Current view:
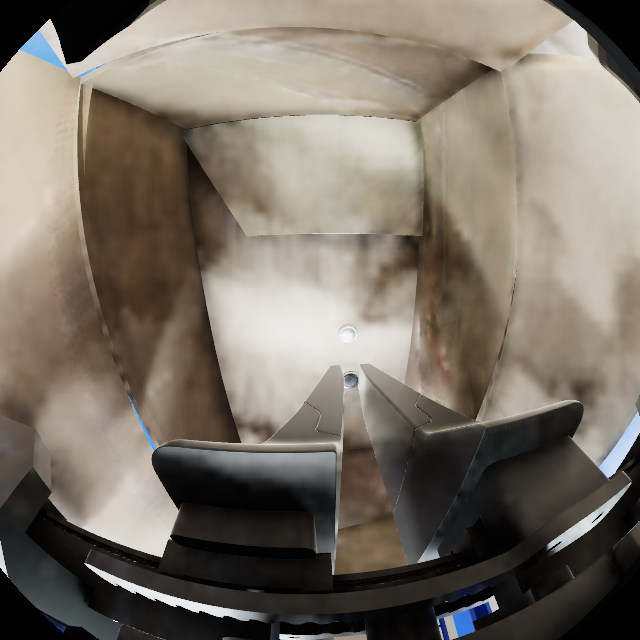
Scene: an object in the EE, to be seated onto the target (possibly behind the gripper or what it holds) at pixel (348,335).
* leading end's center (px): (349, 375)
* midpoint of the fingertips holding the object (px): (346, 376)
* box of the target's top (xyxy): [339, 326, 357, 343]
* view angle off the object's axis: 32°
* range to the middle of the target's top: 13.0 cm
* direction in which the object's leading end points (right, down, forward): [-0.03, -0.33, 0.94]
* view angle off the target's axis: 28°
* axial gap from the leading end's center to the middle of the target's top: 24.6 mm
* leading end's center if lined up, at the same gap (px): (356, 363)
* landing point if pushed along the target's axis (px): (342, 345)

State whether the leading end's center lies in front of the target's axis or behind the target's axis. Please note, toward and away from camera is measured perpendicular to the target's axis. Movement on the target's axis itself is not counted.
behind

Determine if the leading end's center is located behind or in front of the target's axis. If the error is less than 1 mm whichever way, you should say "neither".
behind

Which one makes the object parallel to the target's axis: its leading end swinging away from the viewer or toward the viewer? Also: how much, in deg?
toward, 5°
